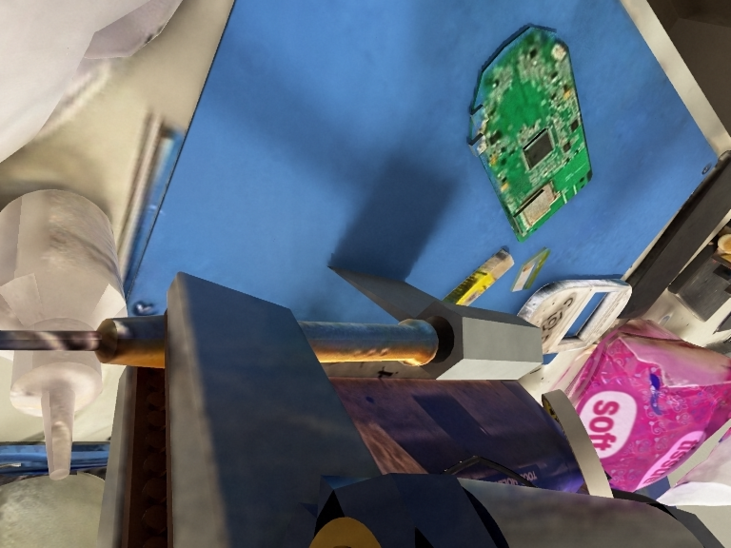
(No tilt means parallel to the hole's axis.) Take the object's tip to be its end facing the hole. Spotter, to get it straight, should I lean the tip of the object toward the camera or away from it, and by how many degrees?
Toward the camera, 14°

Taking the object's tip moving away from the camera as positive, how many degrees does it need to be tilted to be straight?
-14°

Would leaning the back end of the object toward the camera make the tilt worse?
Yes

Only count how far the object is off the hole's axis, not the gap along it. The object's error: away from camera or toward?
Away from the camera.

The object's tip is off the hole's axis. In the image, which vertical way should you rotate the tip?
Down

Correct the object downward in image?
No

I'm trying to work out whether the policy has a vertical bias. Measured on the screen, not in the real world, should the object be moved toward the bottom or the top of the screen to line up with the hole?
Top
